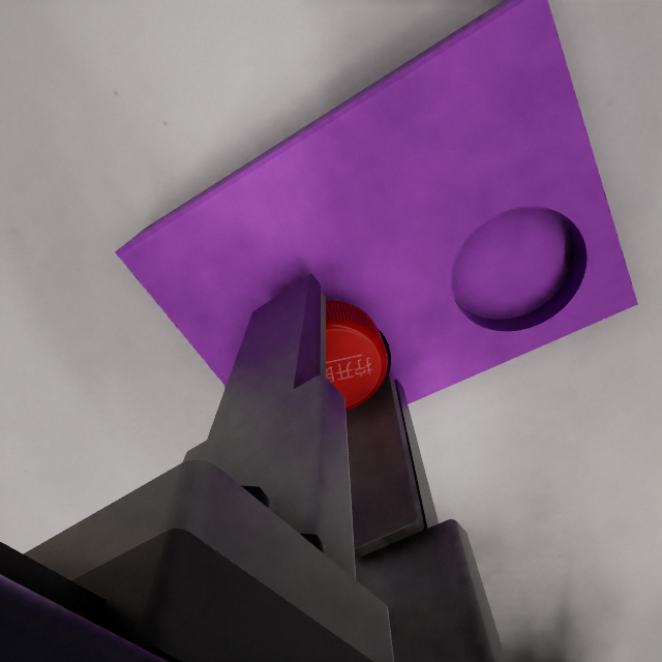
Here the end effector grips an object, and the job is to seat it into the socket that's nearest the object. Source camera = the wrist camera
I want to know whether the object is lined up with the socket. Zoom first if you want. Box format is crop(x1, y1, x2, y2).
crop(240, 240, 480, 480)
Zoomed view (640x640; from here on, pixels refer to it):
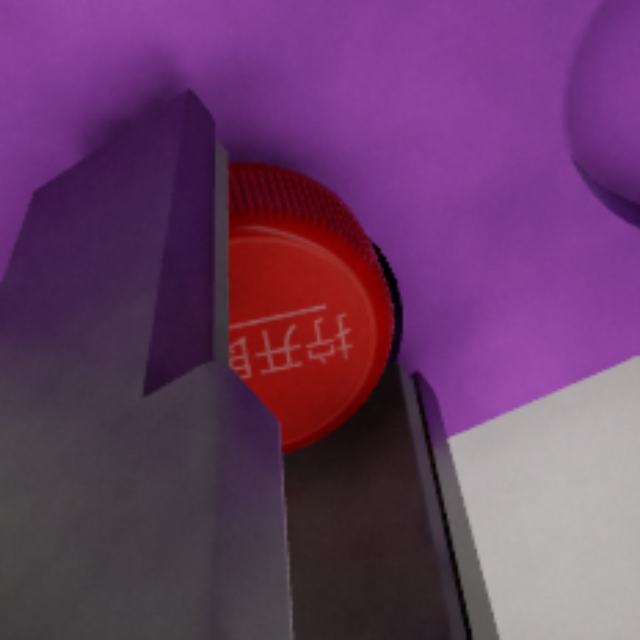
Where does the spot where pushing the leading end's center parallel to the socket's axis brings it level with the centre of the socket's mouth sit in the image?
[237, 277]
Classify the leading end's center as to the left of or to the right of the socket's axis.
Left
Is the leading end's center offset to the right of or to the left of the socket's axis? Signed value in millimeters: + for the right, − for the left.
-1
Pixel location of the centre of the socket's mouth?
[243, 327]
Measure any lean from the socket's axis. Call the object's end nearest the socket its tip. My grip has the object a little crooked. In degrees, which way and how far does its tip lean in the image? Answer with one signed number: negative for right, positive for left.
8°
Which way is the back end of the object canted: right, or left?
It's canted right.
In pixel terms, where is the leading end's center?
[236, 287]
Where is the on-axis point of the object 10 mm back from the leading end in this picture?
[248, 335]
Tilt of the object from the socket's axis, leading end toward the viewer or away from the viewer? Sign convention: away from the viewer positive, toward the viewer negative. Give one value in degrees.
1
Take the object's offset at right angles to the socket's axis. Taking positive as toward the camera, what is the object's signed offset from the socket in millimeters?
+6 mm
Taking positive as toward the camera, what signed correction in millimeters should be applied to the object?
-6 mm
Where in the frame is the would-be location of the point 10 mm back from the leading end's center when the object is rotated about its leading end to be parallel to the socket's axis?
[235, 337]
